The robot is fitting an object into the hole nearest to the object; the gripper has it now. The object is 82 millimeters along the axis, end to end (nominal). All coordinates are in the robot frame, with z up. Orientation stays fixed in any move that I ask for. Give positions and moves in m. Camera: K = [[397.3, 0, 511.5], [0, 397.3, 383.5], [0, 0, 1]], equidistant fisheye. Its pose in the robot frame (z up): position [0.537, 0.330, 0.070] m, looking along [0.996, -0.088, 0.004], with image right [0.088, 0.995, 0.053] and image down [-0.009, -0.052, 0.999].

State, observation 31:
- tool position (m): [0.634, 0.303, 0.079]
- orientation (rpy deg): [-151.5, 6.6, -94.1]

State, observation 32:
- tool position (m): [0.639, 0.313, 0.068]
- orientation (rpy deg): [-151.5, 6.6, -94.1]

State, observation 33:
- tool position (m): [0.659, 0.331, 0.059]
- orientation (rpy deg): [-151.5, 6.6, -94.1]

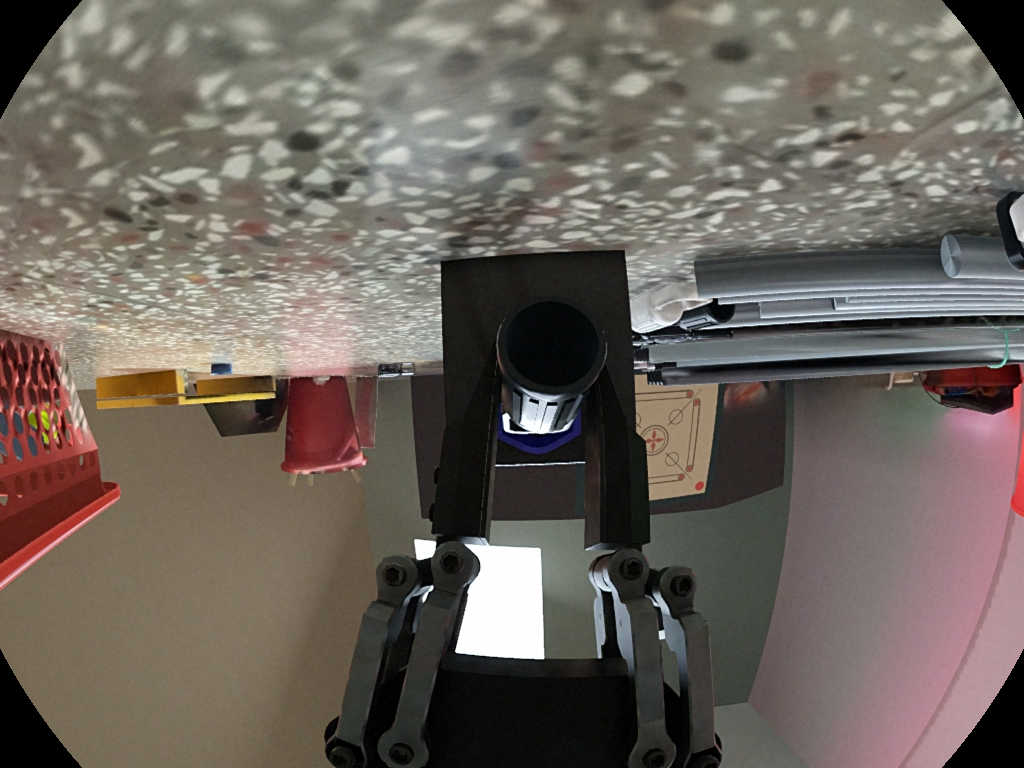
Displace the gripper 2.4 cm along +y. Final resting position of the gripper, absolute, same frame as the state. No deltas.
[0.659, 0.355, 0.059]

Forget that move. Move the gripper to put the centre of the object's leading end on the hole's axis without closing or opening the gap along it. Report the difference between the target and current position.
[0.000, 0.001, 0.000]

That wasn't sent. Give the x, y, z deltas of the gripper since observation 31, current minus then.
[0.025, 0.028, -0.020]
